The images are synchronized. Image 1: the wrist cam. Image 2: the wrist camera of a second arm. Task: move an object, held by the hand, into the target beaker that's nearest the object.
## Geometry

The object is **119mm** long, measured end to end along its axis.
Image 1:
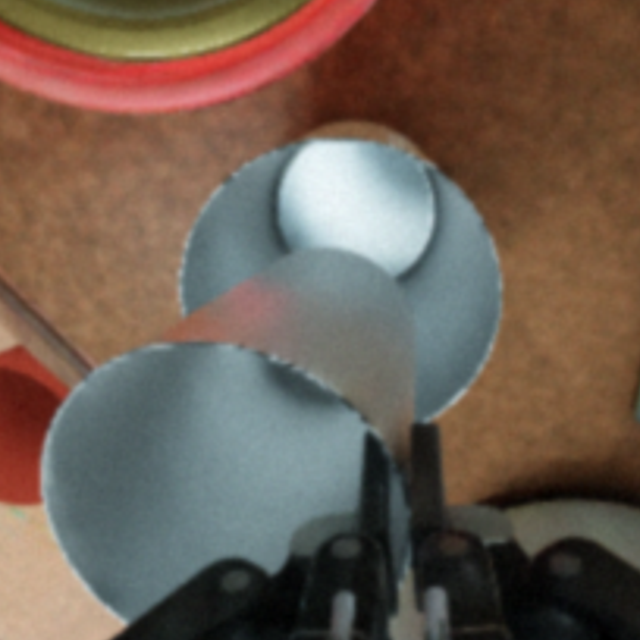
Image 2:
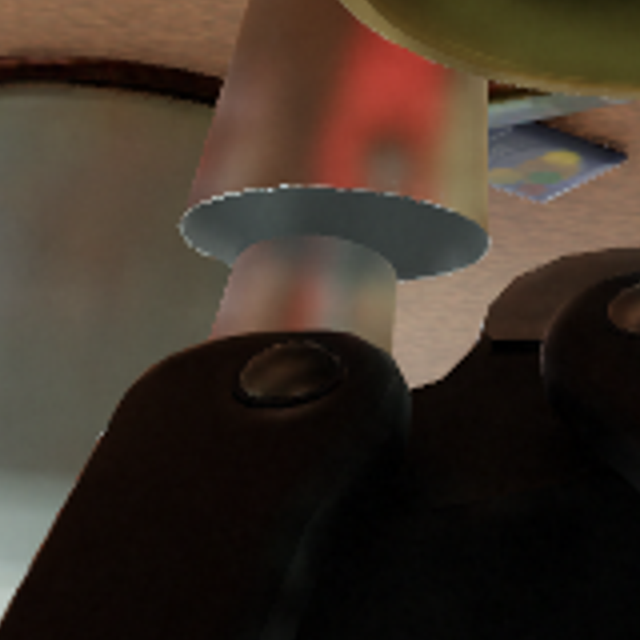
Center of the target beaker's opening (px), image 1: (340, 305)
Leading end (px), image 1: (331, 329)
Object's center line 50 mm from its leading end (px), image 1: (298, 388)
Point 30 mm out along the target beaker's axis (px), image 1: (335, 339)
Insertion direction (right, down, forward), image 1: [0.03, -0.49, 0.87]
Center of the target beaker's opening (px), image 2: (337, 237)
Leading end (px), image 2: (318, 265)
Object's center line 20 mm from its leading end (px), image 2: (308, 316)
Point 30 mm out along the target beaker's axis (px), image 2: (325, 318)
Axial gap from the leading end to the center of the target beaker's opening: 10.3 mm
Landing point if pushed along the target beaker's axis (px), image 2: (322, 238)
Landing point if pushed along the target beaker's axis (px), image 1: (333, 318)
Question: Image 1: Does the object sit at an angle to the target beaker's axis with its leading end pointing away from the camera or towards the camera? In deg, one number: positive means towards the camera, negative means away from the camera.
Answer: -1
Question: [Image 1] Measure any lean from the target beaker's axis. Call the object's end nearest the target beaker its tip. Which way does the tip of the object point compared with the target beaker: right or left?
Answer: Right
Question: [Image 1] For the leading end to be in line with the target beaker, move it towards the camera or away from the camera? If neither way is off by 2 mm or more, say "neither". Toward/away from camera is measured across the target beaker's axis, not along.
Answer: Towards
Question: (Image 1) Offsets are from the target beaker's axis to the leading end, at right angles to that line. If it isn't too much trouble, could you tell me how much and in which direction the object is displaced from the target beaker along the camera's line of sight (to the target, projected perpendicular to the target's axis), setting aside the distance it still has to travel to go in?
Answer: 5.1 mm away from the camera
